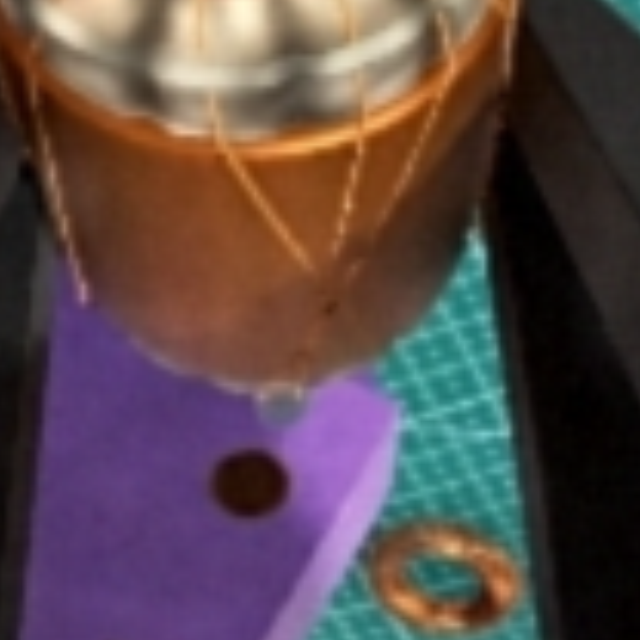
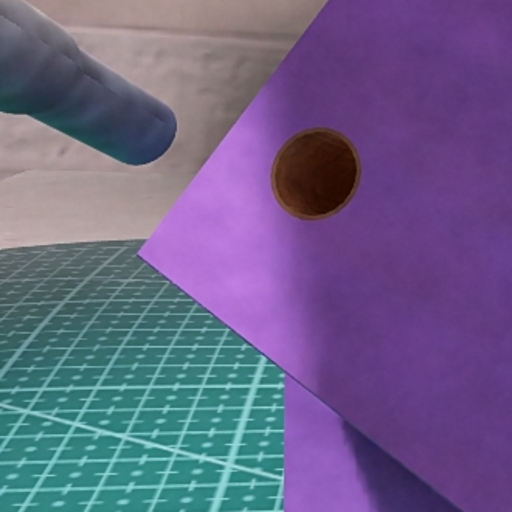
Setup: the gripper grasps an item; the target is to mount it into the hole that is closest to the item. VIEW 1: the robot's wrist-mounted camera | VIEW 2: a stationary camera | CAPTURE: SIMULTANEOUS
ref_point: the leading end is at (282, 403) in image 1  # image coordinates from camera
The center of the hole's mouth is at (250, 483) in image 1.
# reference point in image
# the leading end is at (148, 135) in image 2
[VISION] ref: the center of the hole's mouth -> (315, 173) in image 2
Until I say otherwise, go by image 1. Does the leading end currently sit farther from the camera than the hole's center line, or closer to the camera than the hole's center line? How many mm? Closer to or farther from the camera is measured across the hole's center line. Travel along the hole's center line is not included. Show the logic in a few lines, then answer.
Image 1: leading end at (282, 403), hole at (250, 483)
Image 2: leading end at (148, 135), hole at (315, 173)
Let g be the gap along the axis, d the offset away from image 1's camera, and s the offset to the right in image 1
s ≈ 4.1 mm
In image 1 it looks 9.1 mm out along the axis: 0.37 g + 0.93 d - 0.03 s = 9.1
In image 2 it looks 14.6 mm out along the axis: 0.47 g - 0.19 d + 0.86 s = 14.6
Solving: g = 23.8 mm, d = 0.5 mm
Answer: 0.5 mm farther

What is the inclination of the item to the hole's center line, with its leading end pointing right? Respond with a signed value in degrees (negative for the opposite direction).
1

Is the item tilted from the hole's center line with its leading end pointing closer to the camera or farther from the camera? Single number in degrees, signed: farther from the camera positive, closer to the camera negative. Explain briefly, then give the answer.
If it were straight, the item would be seen about 24° from end-on
It's seen about 16° from end-on
Its tail end leans 24 - 16 = 8° closer to the camera, so its leading end points farther from the camera
Answer: 8
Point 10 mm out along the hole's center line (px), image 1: (248, 454)
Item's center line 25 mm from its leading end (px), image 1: (278, 334)
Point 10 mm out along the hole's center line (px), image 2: (269, 158)
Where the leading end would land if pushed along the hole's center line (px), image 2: (279, 175)
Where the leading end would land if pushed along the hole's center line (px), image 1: (283, 478)

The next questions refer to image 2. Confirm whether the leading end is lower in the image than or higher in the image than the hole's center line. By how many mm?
1.4 mm lower
